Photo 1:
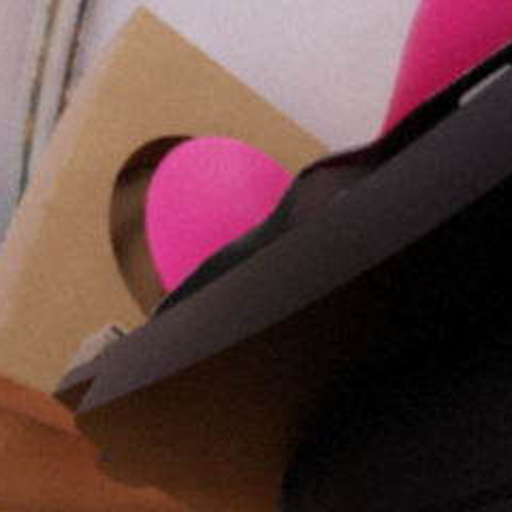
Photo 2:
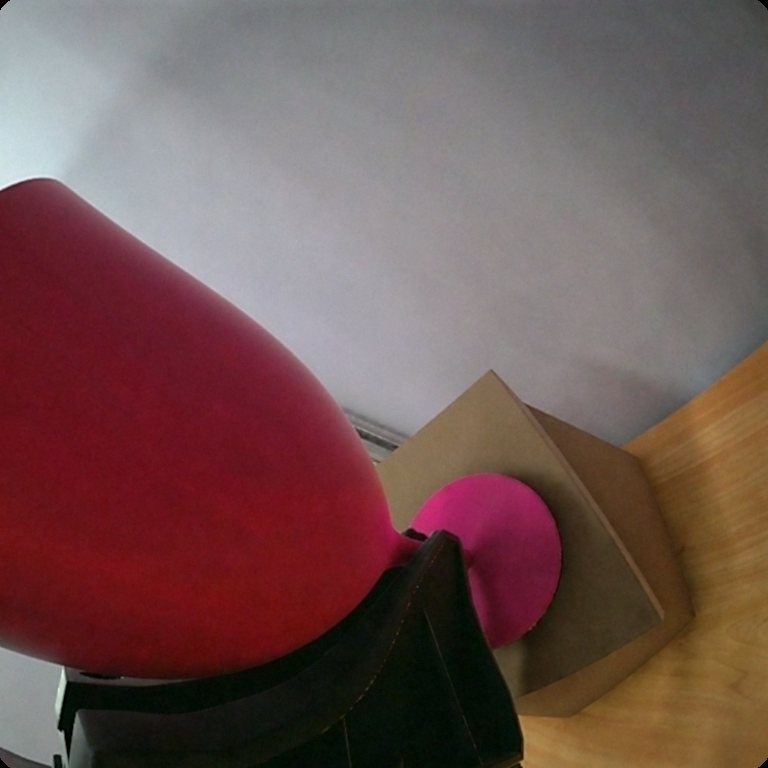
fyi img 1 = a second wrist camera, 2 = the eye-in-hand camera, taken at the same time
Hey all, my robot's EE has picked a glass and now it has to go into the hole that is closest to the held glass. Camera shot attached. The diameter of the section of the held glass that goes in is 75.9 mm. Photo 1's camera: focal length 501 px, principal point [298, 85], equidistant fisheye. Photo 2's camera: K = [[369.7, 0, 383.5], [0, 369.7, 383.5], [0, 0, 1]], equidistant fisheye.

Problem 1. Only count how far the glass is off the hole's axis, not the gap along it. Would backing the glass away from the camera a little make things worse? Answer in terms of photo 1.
Yes
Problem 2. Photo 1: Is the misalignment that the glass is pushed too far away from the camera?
Yes
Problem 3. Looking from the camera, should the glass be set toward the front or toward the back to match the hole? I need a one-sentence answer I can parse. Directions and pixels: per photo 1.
It should be set toward the front.
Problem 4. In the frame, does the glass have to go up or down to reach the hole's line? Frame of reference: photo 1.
It has to go up in the frame.
